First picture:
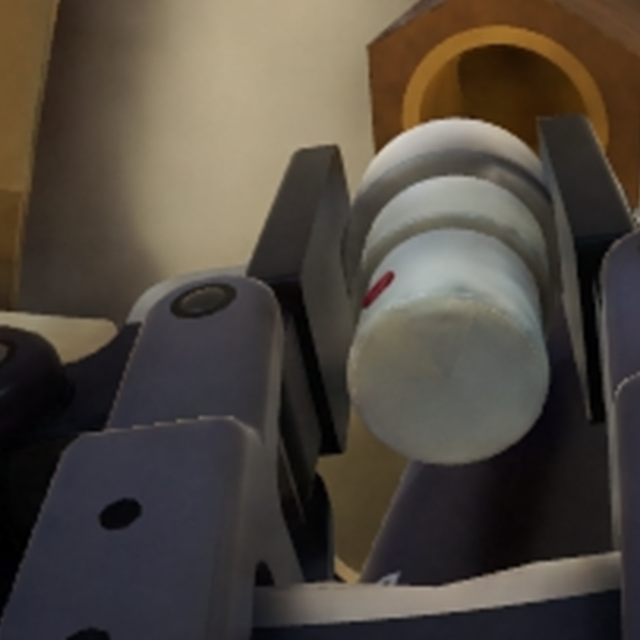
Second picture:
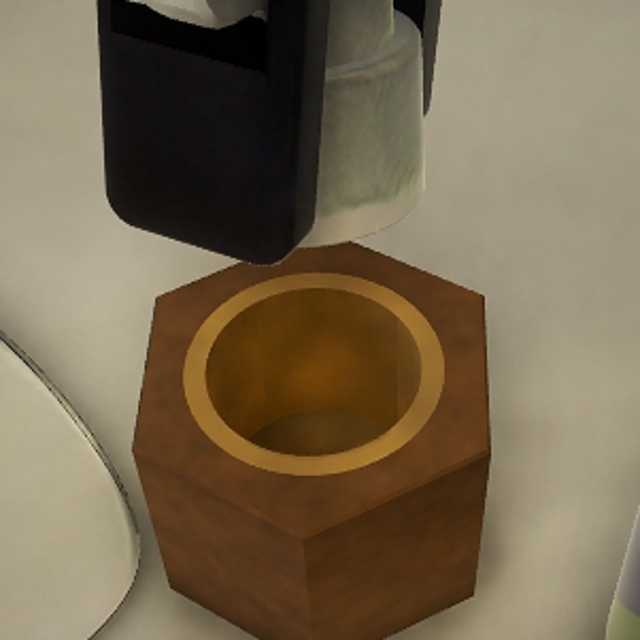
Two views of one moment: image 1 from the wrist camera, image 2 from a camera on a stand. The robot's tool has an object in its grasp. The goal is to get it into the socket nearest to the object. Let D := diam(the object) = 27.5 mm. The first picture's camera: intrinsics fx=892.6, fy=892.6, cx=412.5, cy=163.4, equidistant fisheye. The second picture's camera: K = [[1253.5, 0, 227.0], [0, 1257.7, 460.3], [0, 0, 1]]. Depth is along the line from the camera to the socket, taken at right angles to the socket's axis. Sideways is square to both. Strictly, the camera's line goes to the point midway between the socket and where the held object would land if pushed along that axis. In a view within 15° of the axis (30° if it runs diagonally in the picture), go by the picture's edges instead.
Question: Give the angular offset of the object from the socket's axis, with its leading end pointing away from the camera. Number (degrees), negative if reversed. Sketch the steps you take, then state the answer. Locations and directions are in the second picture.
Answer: If it were straight, the object would be seen about 47° from end-on
It's seen about 64° from end-on
Its tail end leans 64 - 47 = 17° farther from the camera, so its leading end points closer to the camera
So: -17
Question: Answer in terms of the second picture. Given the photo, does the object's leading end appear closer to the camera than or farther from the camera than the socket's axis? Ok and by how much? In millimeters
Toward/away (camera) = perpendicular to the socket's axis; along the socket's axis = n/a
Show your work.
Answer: The second picture: leading end at (302, 191), socket at (312, 367)
The first picture: leading end at (456, 218), socket at (503, 128)
Let g be the gap along the axis, d the offset away from the second picture's camera, and s the offset to the right in the second picture
s ≈ 0.3 mm
In the second picture it looks 19.9 mm out along the axis: 0.64 g + 0.77 d = 19.9
In the first picture it looks 13.5 mm out along the axis: 0.41 g - 0.8 d + 0.43 s = 13.5
Solving: g = 31.7 mm, d = -0.5 mm
So: 0.5 mm closer
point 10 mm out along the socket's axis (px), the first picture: (491, 151)
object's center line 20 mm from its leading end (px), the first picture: (456, 273)
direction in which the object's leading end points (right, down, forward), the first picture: [0.05, -0.26, 0.97]
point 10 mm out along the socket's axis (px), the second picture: (309, 317)
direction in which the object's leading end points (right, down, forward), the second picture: [0.09, 0.79, 0.61]
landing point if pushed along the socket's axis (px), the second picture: (314, 370)
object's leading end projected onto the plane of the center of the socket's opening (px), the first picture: (502, 131)
